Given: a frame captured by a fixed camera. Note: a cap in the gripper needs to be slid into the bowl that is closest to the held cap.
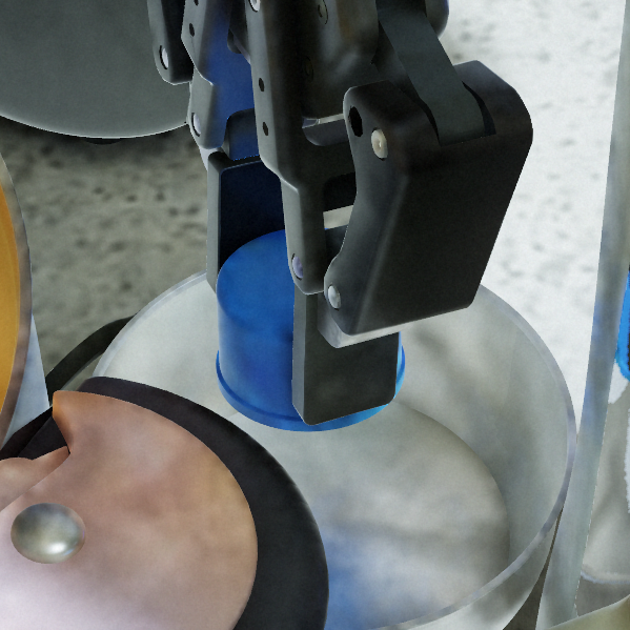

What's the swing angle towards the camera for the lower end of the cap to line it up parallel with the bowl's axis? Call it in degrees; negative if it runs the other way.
-10

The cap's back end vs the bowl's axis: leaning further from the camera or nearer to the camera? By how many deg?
further, 10 degrees

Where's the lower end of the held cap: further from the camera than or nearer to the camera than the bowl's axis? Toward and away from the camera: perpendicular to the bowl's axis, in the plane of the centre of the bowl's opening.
further

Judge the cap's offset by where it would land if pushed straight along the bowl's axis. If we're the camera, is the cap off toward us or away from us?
away from us
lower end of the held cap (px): [310, 369]
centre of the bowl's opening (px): [326, 426]
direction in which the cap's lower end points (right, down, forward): [0.04, 0.80, 0.60]
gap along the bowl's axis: 8 mm
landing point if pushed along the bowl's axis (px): [311, 391]
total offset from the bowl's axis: 11 mm
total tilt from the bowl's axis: 10 degrees
